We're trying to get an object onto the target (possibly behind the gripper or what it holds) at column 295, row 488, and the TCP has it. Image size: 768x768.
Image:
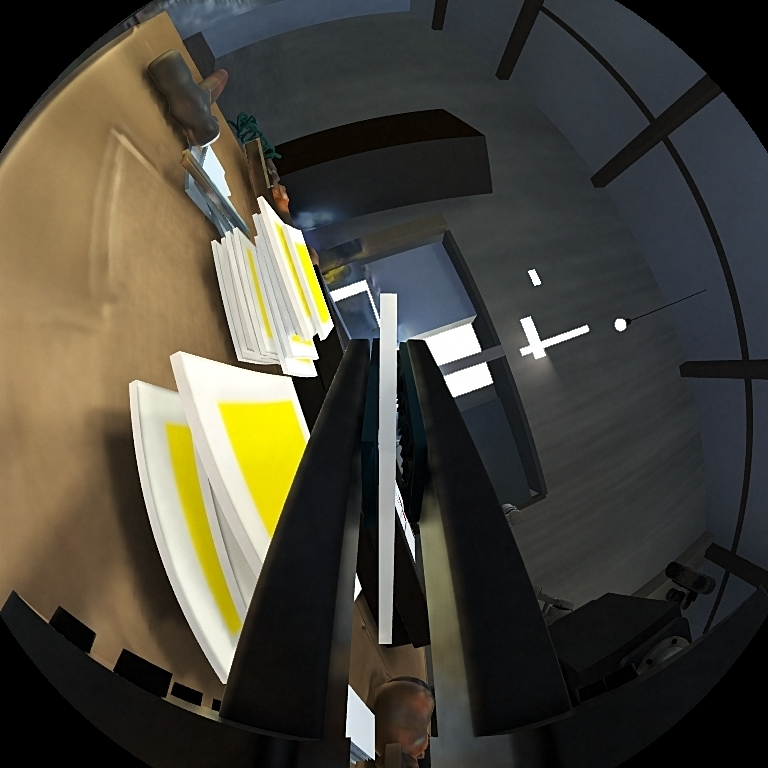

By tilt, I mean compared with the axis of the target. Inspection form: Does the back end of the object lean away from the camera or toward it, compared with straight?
The back end leans 5° away from the camera.

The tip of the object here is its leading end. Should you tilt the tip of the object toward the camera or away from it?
away

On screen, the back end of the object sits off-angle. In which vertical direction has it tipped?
Down

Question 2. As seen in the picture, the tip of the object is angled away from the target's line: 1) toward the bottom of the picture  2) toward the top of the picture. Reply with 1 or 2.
2

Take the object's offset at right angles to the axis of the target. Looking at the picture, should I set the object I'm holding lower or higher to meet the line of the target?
lower
